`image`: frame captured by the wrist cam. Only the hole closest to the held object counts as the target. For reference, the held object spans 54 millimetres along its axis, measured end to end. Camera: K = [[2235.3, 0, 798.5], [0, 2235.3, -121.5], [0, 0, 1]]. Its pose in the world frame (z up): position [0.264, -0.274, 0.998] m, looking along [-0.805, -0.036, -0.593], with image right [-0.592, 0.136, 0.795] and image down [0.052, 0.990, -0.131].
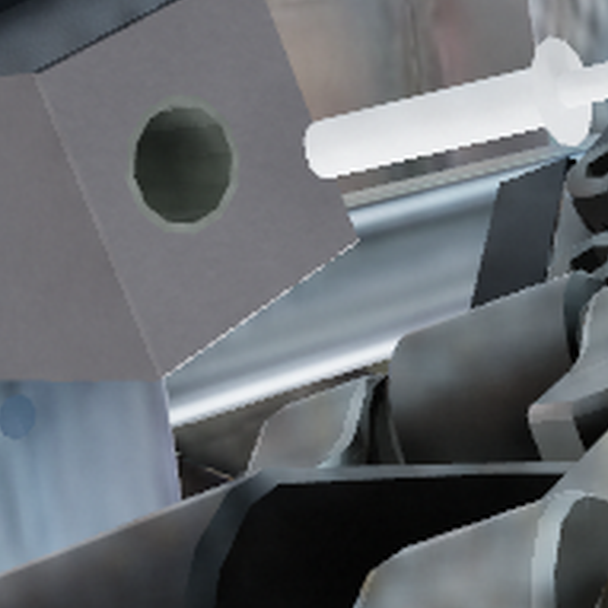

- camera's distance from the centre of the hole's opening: 21.7 cm

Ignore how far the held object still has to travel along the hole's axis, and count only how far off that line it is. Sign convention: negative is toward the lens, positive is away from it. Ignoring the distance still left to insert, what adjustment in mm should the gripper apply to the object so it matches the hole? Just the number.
4.2

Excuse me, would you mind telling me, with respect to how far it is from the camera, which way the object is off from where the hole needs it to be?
Too near the camera

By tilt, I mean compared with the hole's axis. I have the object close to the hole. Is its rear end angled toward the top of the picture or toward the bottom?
Top

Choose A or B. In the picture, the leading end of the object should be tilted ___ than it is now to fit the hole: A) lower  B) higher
B
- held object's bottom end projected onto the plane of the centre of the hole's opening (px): [145, 165]
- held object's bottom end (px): [322, 149]
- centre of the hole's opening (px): [183, 163]

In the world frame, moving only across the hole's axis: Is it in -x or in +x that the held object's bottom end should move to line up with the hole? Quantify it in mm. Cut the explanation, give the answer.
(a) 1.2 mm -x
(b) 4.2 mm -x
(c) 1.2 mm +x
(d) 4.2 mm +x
b

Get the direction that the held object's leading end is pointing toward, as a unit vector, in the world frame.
[0.22, 0.11, -0.97]
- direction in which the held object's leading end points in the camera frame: [-0.89, 0.25, 0.39]
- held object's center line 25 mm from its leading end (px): [571, 88]

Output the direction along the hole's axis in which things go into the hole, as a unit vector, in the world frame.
[0.00, 0.00, -1.00]

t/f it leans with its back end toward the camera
false
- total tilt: 14.2 deg
